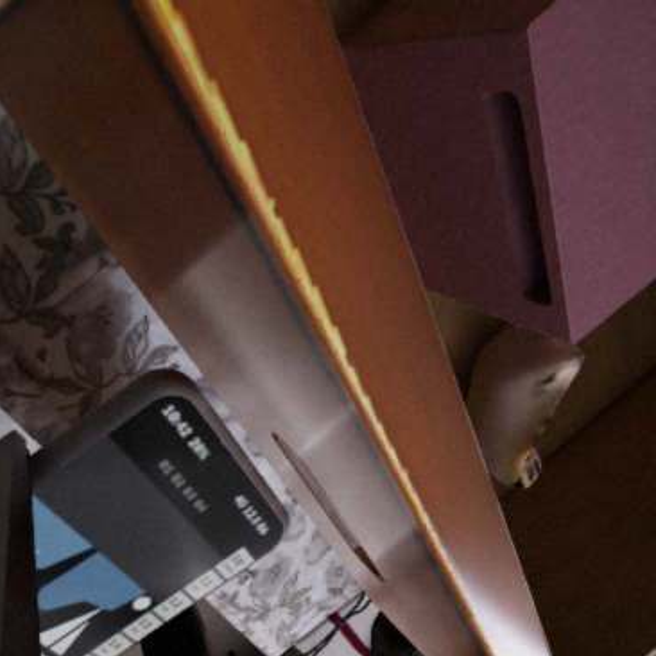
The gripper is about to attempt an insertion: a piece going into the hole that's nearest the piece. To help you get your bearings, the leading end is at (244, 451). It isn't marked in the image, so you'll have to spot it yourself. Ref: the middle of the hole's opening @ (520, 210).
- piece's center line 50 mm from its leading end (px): (105, 549)
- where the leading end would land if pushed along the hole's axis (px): (565, 186)
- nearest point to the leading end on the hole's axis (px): (235, 446)

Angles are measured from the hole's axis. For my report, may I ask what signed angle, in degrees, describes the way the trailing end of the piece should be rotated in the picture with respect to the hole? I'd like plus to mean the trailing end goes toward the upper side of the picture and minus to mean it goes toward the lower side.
-4°

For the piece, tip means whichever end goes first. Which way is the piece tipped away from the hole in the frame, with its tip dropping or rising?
dropping

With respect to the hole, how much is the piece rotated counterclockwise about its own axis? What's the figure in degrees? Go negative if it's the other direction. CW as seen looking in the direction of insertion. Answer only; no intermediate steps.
1

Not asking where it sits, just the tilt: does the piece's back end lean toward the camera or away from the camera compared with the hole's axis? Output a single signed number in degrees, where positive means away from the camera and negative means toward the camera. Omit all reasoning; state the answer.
4

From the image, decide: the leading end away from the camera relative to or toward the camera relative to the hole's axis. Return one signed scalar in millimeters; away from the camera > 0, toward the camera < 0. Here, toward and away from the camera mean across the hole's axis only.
-20.5

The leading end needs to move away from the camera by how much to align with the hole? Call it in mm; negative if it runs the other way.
20.5
